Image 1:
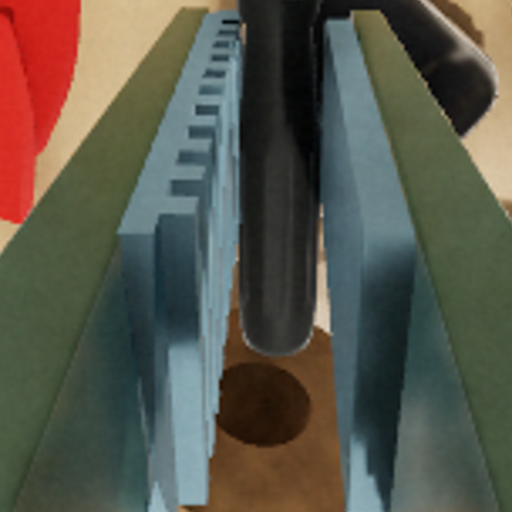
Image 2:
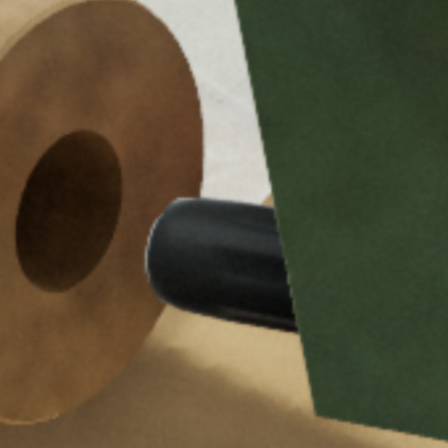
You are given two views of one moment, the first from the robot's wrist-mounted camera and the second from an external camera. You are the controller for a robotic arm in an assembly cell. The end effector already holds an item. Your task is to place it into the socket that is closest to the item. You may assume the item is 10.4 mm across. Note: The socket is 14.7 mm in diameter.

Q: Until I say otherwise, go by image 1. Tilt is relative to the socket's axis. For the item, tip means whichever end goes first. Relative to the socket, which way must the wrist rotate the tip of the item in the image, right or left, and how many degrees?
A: Left, 10 degrees
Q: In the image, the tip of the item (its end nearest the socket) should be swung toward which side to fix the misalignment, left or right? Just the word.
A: left
